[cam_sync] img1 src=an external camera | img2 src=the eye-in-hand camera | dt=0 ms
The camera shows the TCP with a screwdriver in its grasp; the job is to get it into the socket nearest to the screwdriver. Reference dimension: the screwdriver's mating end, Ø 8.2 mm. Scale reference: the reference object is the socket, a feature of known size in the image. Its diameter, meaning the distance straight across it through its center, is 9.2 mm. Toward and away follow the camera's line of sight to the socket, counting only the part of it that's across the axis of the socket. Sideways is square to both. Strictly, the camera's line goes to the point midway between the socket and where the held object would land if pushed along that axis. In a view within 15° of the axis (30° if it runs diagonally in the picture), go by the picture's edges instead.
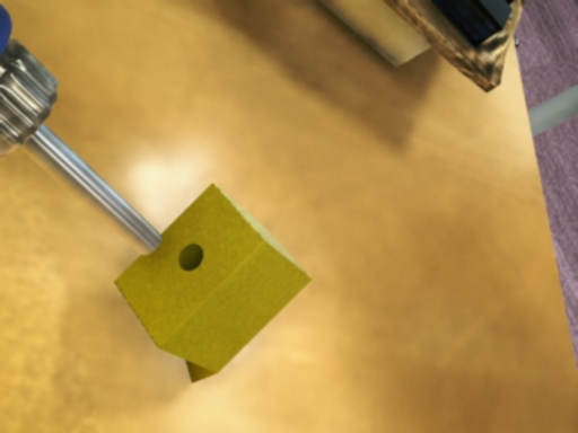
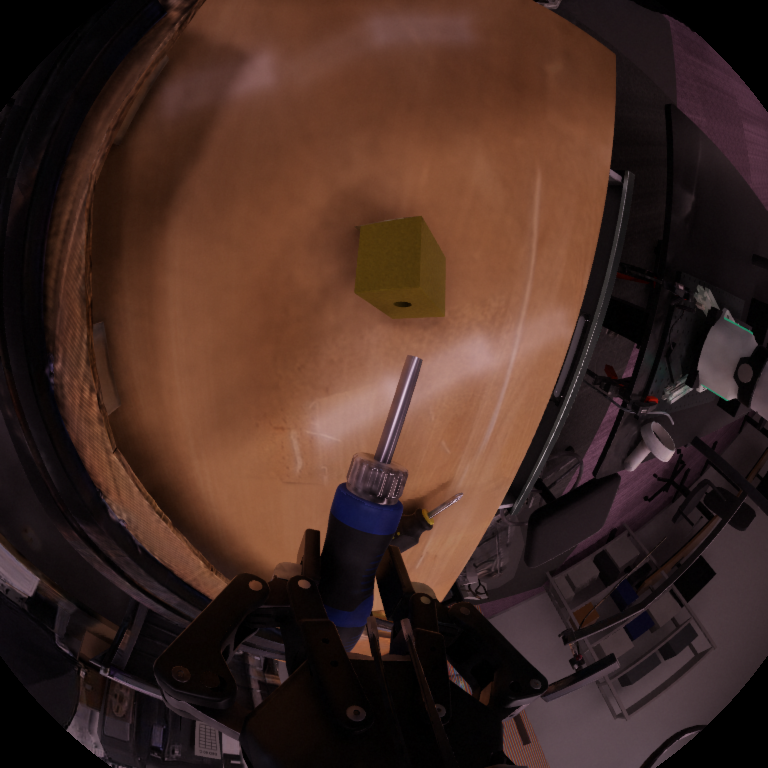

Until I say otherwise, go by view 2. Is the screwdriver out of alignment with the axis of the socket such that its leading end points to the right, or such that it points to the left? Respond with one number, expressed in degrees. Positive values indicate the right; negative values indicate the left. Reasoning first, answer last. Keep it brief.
Leading end at (415, 357)
50 mm back along its center line: (383, 458)
If it were straight, that would be at (408, 463)
The difference has a component of 25.7 px to the left
At about 2.12 px/mm, that's 25.7 / 2.12 = 12.1 mm
Its rear end leans asin(12.1 / 50) = 14° that way, so its leading end points to the right
So: +14
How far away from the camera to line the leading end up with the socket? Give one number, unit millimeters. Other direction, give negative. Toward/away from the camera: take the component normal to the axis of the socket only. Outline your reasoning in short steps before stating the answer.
View 2: leading end at (415, 357), socket at (402, 304)
View 1: leading end at (150, 243), socket at (190, 257)
Let g be the gap along the axis, d the offset away from view 2's camera, and s the offset to the right in view 2
s ≈ 7.3 mm
In view 2 it looks 24.7 mm out along the axis: 0.95 g + 0.31 d - 0.01 s = 24.7
In view 1 it looks 3.0 mm across the axis (down is positive): 0.82 d + 0.57 s = 3.0
Solving: g = 26.5 mm, d = -1.4 mm
So: +1.4
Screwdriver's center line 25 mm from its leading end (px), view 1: (91, 189)
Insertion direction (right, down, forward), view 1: [0.42, 0.39, 0.82]
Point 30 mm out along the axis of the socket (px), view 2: (399, 364)
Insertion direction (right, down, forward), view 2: [0.06, -1.00, 0.06]
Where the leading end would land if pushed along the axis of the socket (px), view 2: (417, 304)
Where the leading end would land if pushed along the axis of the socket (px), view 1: (200, 274)
